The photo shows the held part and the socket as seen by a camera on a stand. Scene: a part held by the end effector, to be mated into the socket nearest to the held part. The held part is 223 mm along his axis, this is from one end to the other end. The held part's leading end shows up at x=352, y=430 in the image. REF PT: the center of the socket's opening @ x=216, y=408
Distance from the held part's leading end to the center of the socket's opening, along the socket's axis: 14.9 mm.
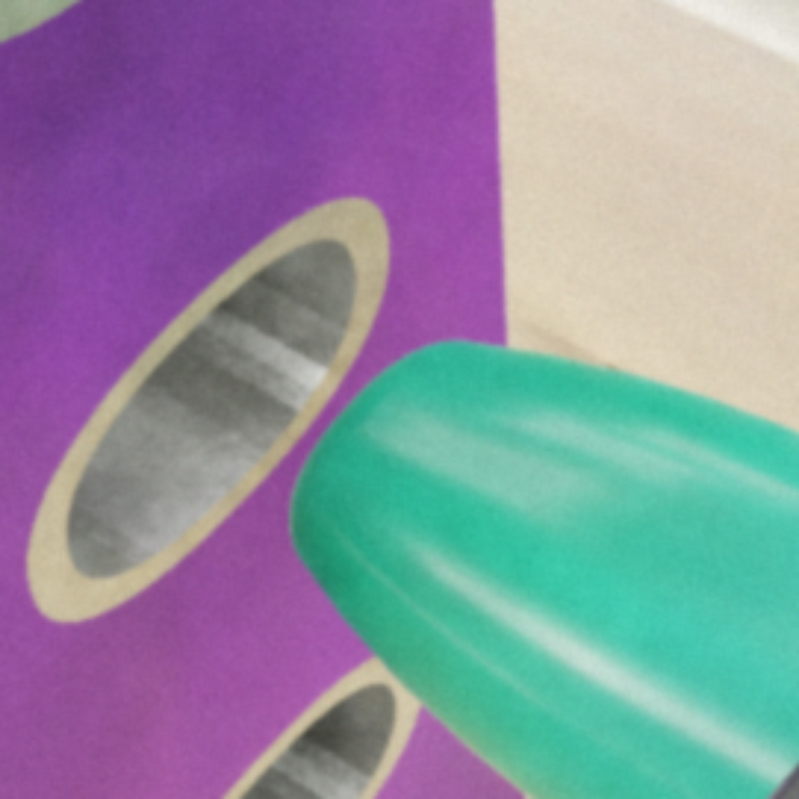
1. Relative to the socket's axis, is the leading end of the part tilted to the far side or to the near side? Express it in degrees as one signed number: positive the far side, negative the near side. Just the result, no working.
-3
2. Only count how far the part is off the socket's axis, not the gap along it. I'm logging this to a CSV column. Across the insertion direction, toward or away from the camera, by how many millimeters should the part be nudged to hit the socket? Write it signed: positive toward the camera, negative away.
-1.5
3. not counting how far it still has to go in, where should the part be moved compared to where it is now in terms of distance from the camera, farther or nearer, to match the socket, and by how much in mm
farther, 1.5 mm
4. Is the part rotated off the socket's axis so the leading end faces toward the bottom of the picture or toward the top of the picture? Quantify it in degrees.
0 deg
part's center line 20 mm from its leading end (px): x=522, y=530
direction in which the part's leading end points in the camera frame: [-0.78, -0.48, 0.41]
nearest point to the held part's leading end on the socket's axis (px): x=333, y=476
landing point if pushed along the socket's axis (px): x=234, y=362
